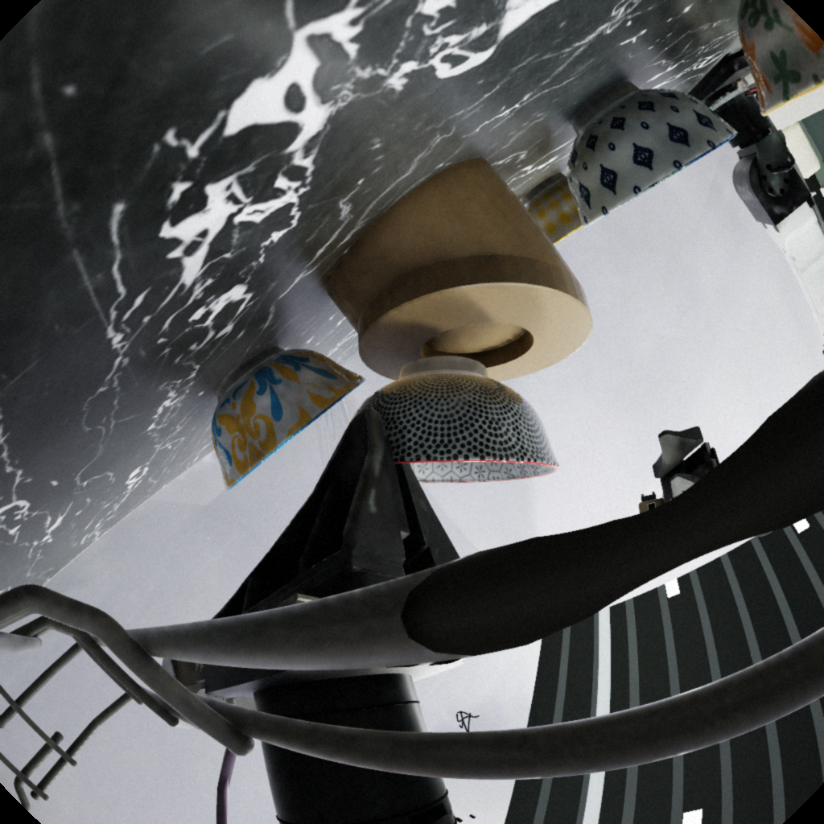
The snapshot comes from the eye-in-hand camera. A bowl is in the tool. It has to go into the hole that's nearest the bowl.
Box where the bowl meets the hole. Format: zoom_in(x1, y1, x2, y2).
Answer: zoom_in(270, 250, 620, 600)
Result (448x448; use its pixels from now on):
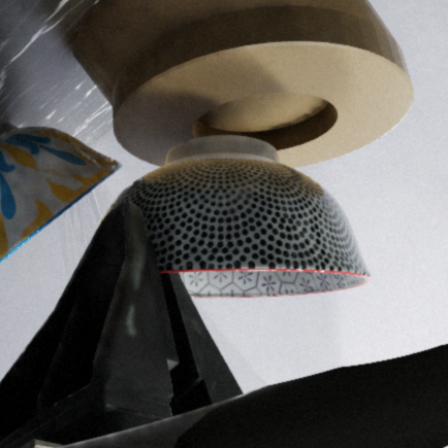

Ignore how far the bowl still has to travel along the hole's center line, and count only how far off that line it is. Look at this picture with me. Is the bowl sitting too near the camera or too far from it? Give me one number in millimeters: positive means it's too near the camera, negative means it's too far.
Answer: -3.0 mm

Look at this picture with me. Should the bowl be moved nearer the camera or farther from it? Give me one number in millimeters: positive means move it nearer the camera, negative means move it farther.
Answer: +3.0 mm

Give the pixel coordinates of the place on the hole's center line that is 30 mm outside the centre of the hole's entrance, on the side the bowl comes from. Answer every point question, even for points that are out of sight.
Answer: (274, 192)

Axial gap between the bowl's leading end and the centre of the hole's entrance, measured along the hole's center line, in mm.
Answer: 9.9 mm

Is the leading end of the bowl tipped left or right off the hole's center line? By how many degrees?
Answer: 4° right

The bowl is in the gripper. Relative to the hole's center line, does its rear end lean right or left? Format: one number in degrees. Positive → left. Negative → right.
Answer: 4

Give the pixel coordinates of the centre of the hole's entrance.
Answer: (265, 126)

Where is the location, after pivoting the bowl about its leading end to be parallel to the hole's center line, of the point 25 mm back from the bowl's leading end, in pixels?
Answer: (228, 210)

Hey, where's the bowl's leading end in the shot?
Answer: (222, 155)

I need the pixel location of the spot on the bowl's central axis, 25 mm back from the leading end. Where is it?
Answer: (223, 210)

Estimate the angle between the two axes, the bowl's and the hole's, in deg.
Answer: 4
